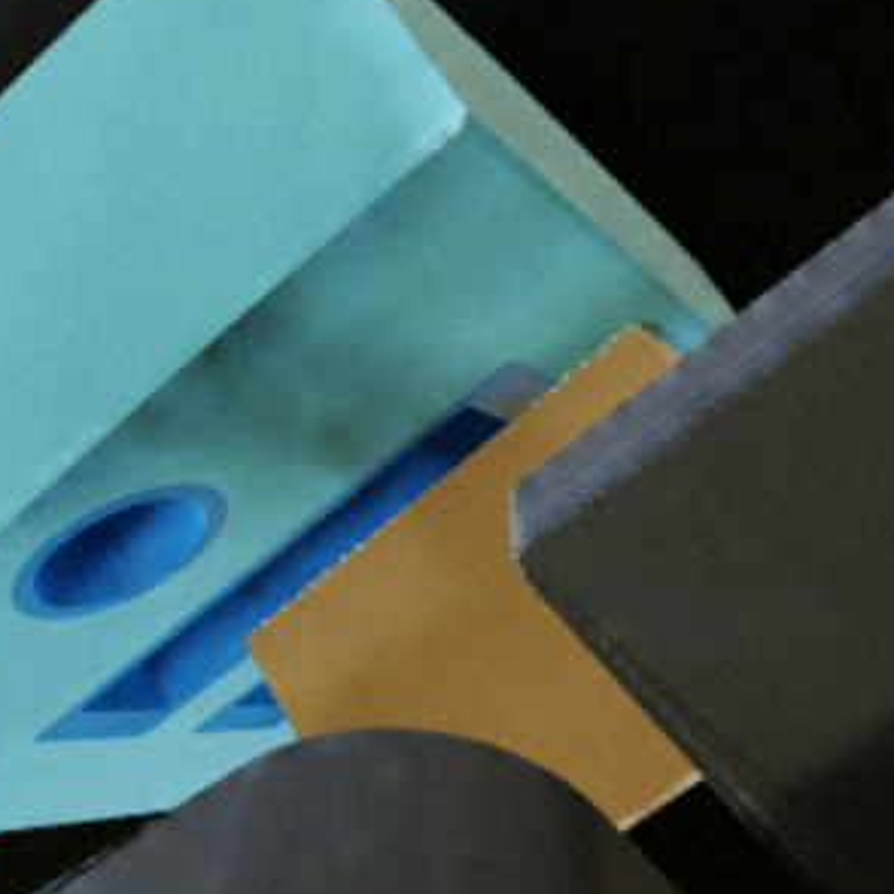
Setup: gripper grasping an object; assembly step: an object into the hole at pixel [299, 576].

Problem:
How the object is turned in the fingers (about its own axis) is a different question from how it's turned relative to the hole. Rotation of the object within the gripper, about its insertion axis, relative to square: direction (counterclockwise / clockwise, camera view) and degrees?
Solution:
counterclockwise, 2°

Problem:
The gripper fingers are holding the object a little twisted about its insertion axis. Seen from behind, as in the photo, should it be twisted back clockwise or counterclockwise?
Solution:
Clockwise

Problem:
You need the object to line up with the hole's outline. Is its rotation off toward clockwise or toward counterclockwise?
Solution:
It's off toward counterclockwise.

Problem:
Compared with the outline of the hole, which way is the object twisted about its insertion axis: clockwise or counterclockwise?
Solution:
It's twisted counterclockwise.

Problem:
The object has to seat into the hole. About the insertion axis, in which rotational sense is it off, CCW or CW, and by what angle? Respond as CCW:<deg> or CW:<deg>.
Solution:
CCW:2

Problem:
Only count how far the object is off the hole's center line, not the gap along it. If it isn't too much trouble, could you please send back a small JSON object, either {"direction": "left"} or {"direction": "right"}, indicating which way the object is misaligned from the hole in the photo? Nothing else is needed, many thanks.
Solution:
{"direction": "right"}

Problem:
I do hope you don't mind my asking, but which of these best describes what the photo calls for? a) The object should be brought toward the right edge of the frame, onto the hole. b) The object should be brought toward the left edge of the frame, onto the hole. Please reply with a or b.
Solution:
b

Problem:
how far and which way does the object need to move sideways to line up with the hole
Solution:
17 mm left

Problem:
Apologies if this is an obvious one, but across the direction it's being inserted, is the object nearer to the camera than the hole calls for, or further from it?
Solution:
nearer

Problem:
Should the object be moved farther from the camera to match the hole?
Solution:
Yes

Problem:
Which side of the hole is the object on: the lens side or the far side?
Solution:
the lens side
